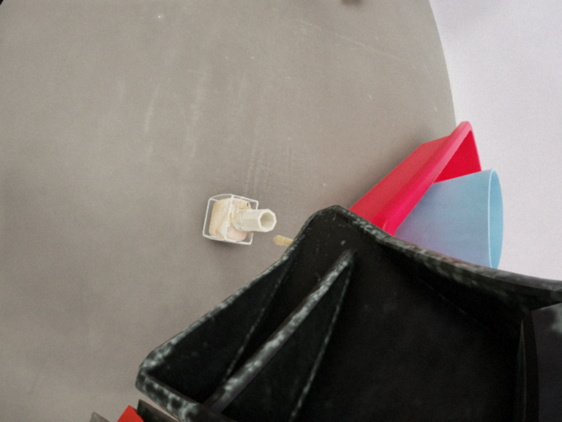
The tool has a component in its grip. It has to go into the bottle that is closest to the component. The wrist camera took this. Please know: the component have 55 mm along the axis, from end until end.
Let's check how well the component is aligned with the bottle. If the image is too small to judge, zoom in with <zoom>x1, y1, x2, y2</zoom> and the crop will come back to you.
<zoom>220, 180, 320, 280</zoom>
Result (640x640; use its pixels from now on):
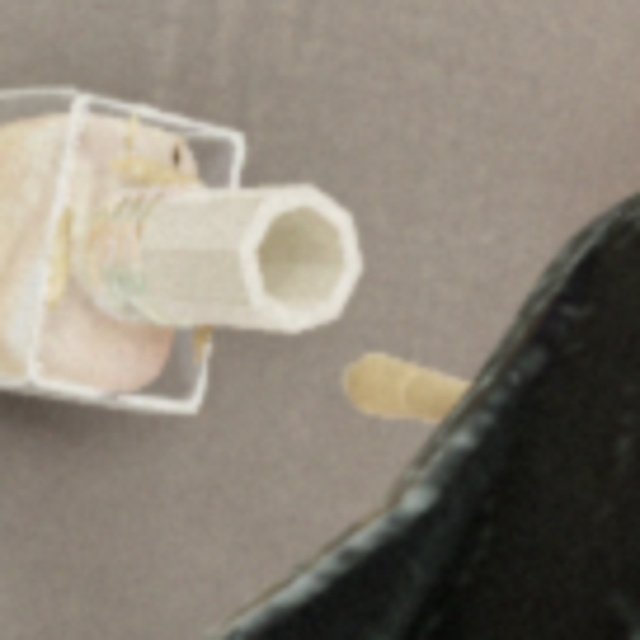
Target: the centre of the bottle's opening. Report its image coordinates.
(301, 259)
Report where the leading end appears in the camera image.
(352, 379)
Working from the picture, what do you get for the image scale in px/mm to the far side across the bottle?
11.0
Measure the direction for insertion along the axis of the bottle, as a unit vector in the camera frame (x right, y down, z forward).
[-0.58, 0.02, 0.81]
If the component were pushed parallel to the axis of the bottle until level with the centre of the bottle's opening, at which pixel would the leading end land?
(327, 376)
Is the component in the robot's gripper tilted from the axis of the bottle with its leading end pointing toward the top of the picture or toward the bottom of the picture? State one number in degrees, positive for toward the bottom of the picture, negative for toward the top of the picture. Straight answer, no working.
-3
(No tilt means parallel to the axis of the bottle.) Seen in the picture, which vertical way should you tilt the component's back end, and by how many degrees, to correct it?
Up, 3°
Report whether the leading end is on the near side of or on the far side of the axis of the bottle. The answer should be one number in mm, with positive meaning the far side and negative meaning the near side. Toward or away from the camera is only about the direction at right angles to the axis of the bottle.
3
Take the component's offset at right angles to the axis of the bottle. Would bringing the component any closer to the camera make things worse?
No
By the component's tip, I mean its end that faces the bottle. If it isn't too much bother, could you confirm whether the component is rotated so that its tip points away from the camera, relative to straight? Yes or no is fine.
Yes
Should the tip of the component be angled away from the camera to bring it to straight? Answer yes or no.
no
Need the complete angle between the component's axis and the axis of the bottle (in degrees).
5
